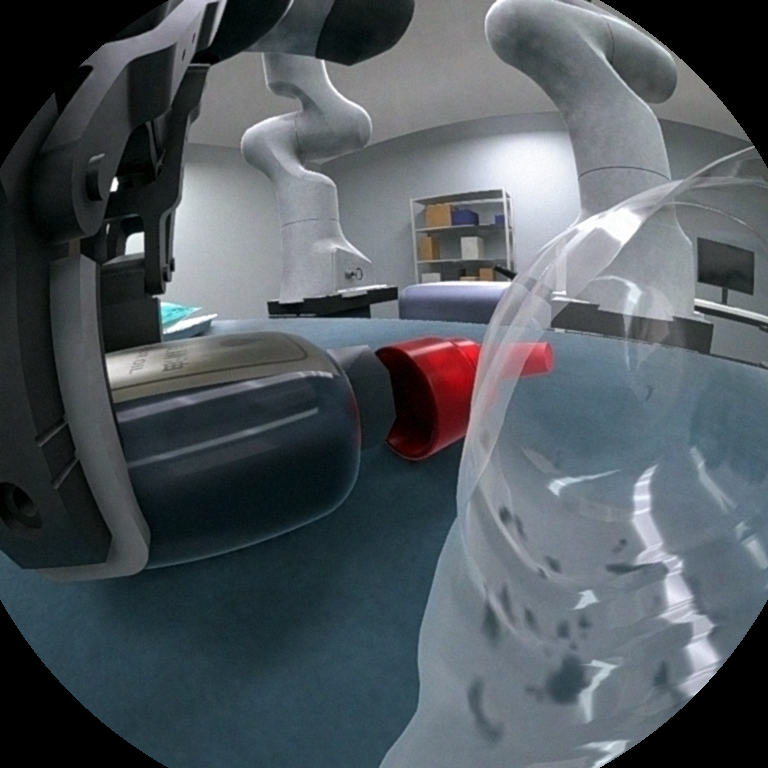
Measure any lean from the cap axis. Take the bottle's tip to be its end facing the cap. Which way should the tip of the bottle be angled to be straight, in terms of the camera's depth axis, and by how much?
Toward the camera, 2°
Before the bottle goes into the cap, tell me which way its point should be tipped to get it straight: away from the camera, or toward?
Toward
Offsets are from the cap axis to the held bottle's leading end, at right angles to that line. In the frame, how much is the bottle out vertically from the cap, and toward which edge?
5.1 mm, toward the top edge
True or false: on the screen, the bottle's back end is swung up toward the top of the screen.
True
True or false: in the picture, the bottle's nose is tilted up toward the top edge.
False
